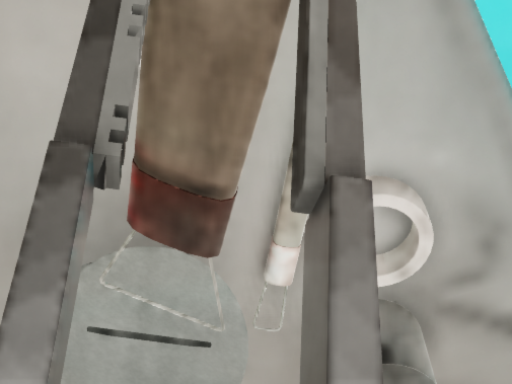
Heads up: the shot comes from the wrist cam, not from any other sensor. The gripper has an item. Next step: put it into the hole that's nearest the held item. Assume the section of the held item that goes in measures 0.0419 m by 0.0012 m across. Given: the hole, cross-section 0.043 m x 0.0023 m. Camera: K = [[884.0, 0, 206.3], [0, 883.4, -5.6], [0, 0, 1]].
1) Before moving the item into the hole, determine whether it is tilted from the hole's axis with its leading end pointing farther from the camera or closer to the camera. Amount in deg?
farther, 1 degree
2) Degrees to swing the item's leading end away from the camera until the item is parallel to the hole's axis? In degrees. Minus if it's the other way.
-1
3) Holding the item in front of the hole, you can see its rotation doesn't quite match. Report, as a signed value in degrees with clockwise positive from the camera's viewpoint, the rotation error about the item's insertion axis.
+15 degrees
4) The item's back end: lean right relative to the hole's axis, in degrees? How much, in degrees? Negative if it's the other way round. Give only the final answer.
0
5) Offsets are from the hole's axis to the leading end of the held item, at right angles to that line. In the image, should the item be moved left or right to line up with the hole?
Left
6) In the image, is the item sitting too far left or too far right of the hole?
Right
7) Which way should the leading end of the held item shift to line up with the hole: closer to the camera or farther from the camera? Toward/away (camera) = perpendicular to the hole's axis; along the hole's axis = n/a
farther
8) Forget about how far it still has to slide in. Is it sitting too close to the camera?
Yes
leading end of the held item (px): (160, 307)
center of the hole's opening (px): (149, 337)
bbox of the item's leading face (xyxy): [100, 281, 222, 333]
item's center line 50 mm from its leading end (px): (175, 228)
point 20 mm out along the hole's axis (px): (153, 312)
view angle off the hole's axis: 23 degrees
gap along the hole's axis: 34.0 mm
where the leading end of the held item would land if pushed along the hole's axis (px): (152, 350)
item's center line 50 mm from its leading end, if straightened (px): (176, 227)
